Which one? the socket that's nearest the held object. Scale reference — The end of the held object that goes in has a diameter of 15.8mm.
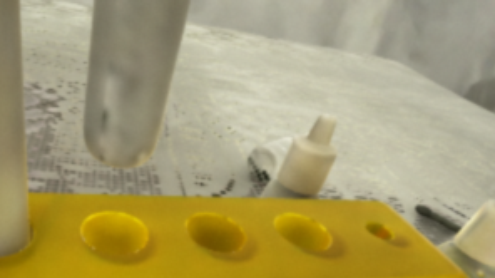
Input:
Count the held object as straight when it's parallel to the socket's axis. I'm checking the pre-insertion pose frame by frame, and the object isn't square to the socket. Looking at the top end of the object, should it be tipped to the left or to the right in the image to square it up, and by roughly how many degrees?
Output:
To the left, about 1.9°

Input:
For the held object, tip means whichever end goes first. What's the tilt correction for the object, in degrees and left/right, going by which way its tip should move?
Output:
1.9° right

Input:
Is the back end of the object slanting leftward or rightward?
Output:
It slants rightward.

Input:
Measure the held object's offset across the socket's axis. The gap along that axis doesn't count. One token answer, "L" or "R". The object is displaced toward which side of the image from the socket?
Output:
L

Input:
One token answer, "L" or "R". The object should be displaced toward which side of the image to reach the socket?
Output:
R

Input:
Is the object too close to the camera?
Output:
No.
